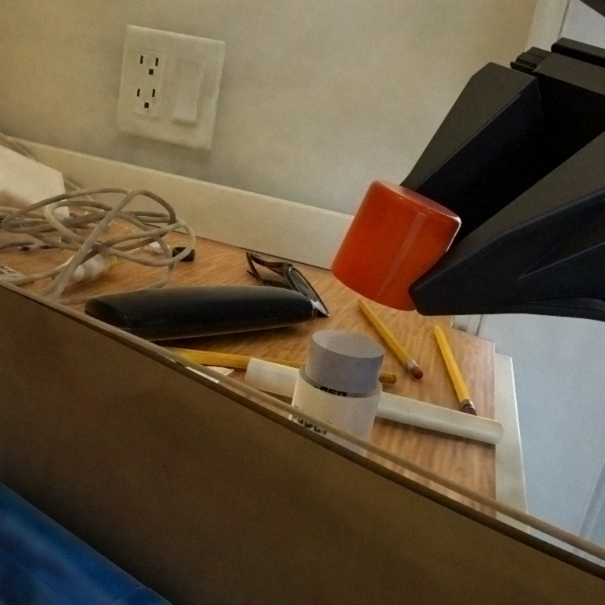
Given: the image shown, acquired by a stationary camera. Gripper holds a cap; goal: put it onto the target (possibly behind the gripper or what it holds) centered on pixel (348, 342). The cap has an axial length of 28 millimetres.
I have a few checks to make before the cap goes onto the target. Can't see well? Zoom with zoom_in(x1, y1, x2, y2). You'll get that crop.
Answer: zoom_in(220, 120, 550, 450)
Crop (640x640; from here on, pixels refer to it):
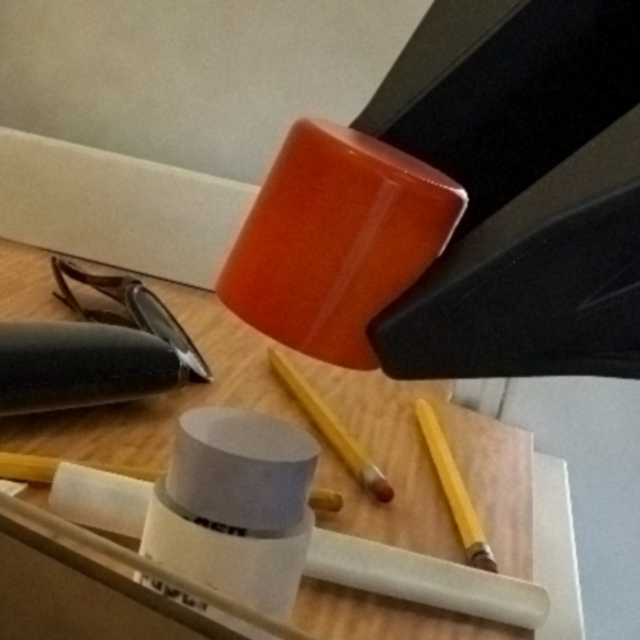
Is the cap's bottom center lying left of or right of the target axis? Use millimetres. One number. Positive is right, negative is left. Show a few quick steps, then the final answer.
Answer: Bottom at (297, 324), target at (249, 432)
Gap along the axis ≈ 18.7 mm
Pushed straight on, it lands at (270, 443)
Its miss has a component of 23.2 px right
Scale that way ≈ 6.67 px/mm
Offset = 23.2 / 6.67 = 3.5 mm
So: 3.5
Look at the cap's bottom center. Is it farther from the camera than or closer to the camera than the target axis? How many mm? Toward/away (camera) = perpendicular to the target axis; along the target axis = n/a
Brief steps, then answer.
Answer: Bottom at (297, 324), target at (249, 432)
Gap along the axis ≈ 18.7 mm
Pushed straight on, it lands at (270, 443)
Its miss has a component of 5.9 px closer to the camera
Scale that way ≈ 2.15 px/mm
Offset = 5.9 / 2.15 = 2.7 mm
So: closer, 2.7 mm
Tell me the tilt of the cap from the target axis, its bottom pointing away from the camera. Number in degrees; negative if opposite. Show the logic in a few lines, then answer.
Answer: If it were straight, the cap would be seen about 77° from end-on
It's seen about 76° from end-on
Its back end leans 77 - 76 = 1° closer to the camera, so its bottom points farther from the camera
So: 1
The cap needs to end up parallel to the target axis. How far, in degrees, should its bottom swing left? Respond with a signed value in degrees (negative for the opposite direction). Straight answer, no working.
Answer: -13
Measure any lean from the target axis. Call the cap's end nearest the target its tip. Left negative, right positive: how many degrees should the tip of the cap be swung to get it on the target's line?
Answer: 13°
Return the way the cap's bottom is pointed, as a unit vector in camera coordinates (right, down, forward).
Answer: [-0.39, 0.86, 0.31]
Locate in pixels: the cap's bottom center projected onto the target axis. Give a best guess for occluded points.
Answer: (275, 315)
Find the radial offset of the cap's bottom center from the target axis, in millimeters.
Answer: 4.4 mm
